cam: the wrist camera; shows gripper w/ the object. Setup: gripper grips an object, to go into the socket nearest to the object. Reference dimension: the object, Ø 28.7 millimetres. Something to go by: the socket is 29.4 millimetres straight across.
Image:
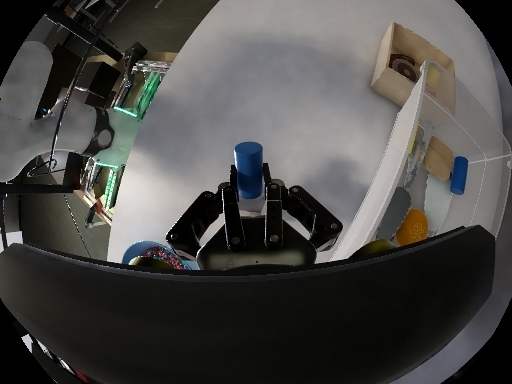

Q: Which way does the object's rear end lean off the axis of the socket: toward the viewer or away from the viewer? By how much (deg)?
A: 13° toward
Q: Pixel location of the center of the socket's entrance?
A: (250, 193)
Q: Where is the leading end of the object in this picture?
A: (250, 191)
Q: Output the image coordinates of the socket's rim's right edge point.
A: (263, 193)
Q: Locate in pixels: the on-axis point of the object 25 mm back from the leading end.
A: (249, 174)
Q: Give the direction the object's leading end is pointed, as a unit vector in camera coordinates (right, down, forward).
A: [0.02, 0.76, 0.65]
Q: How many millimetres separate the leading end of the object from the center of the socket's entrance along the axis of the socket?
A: 5.7 mm
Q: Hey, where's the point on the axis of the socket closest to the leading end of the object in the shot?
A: (250, 189)
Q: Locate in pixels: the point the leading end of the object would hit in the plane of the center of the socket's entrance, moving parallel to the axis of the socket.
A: (251, 195)
